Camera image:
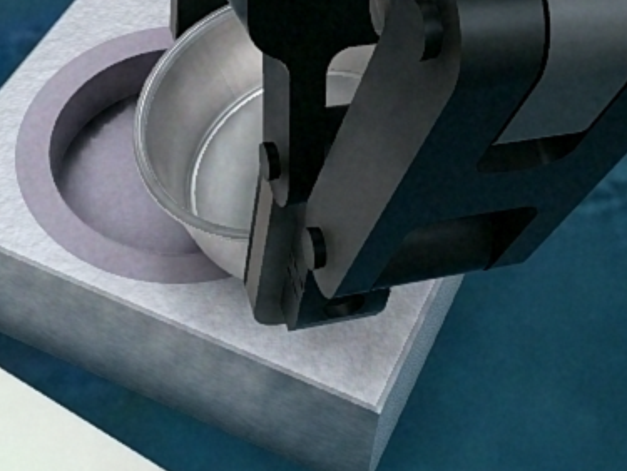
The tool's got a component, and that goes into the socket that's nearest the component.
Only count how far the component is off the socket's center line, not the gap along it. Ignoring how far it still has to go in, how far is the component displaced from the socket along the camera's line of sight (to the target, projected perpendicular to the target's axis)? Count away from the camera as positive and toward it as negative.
-13.9 mm
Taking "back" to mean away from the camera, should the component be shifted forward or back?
back
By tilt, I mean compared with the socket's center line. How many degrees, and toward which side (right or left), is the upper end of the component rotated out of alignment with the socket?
16° to the left
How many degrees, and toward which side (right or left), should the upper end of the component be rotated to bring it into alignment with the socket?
16° to the right
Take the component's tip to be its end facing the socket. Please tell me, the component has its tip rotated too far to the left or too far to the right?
Too far to the right.
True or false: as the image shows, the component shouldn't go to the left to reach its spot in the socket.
False
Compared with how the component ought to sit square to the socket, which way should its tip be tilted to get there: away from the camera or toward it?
Toward it
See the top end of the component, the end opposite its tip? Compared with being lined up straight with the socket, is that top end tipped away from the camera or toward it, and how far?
Toward the camera, 4 degrees.
